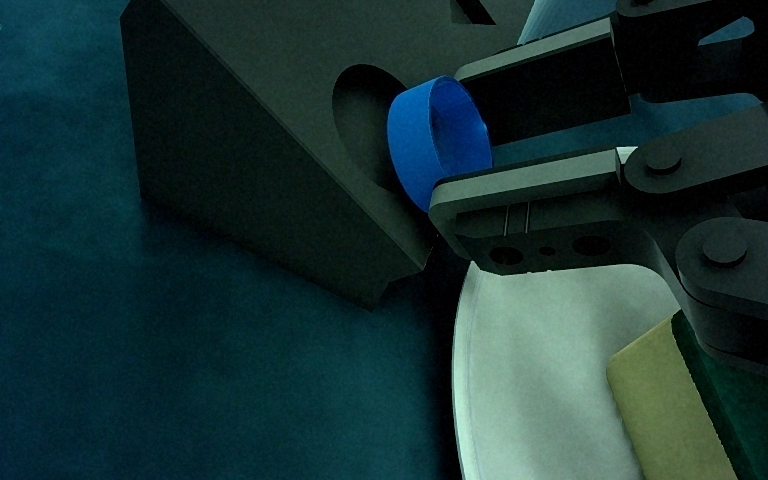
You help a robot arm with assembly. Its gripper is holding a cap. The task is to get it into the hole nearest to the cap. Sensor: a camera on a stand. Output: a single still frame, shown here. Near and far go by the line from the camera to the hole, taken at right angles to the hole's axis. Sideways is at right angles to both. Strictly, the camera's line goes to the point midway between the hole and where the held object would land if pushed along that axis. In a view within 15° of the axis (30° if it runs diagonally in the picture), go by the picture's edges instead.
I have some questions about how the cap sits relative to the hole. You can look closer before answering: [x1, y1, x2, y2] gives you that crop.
[280, 0, 580, 300]
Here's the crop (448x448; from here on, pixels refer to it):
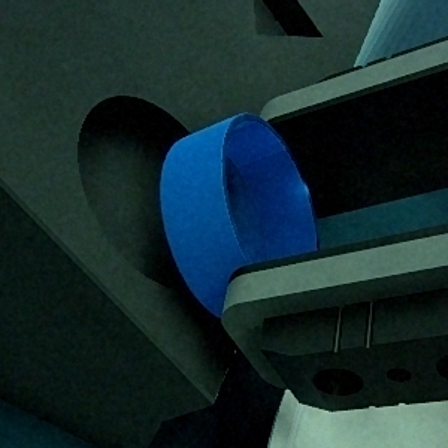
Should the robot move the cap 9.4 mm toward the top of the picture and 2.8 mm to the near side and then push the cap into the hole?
No. Tilt the cap's rear end 8.8 degrees toward the top of the picture and 6.2 degrees to the near side, pivoting on its leading end. Then make that move, and guide it straight in.
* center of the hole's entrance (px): [160, 191]
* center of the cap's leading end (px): [215, 230]
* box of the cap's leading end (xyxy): [159, 137, 263, 322]
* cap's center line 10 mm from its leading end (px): [271, 211]
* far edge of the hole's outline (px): [212, 165]
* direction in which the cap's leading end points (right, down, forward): [-0.80, 0.19, 0.57]
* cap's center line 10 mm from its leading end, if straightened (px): [264, 204]
